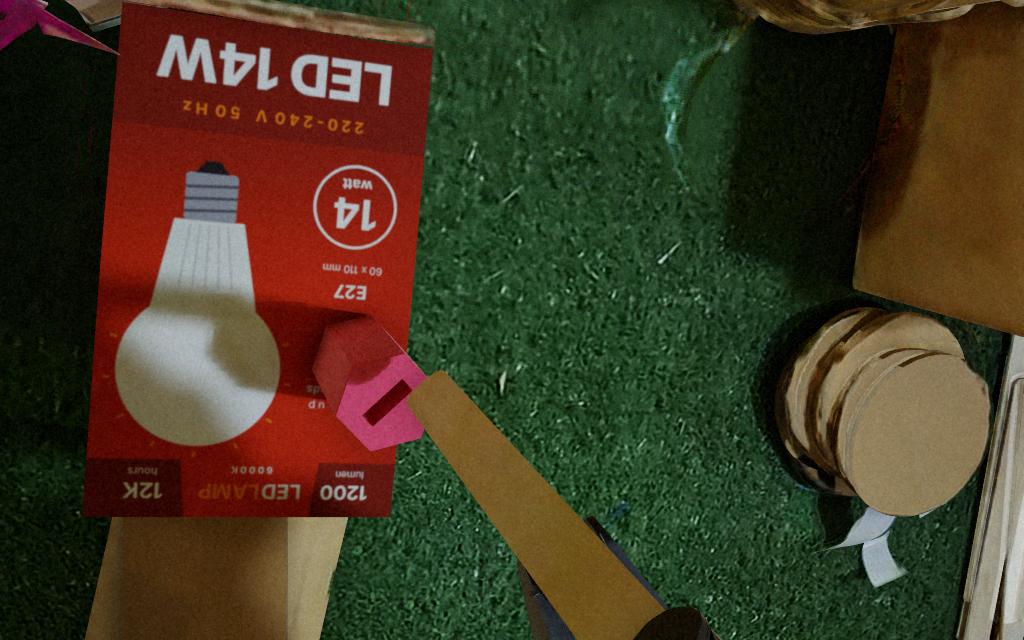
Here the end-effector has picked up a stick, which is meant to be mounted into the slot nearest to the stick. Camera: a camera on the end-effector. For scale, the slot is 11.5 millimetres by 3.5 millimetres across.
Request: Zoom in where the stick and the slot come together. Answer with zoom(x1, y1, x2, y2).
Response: zoom(320, 270, 520, 470)
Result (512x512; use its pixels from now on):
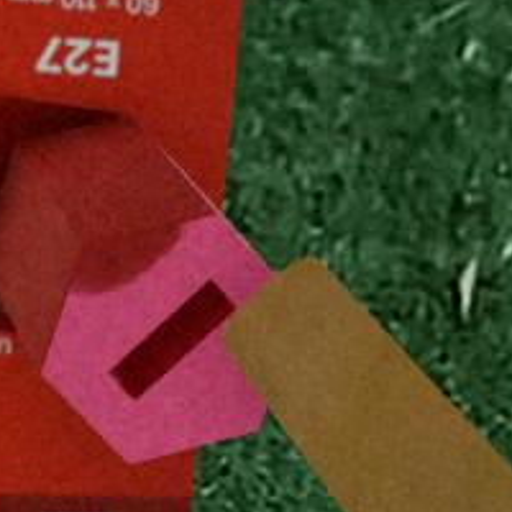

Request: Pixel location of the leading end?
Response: (268, 297)

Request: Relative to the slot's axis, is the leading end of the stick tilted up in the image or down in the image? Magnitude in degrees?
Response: up, 1°

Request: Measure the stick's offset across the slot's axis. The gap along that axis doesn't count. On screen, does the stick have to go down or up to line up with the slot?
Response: Down

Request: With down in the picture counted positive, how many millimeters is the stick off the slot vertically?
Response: -6.3 mm

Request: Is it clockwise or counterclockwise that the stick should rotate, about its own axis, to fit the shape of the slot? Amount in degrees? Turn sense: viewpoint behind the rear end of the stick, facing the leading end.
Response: counterclockwise, 1°

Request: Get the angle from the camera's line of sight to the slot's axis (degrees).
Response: 19°

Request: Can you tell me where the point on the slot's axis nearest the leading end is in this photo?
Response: (199, 380)

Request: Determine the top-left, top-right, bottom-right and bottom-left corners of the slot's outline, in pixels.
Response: (106, 373), (210, 278), (237, 307), (134, 402)

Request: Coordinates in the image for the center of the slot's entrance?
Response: (172, 340)

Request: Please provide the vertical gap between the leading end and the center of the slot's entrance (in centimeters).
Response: 1.15 cm

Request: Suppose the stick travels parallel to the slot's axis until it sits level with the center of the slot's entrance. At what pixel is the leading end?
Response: (237, 261)

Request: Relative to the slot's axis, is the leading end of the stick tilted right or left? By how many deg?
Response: left, 1°

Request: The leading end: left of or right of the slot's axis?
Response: right

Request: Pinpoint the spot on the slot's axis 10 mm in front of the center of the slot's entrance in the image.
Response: (196, 374)
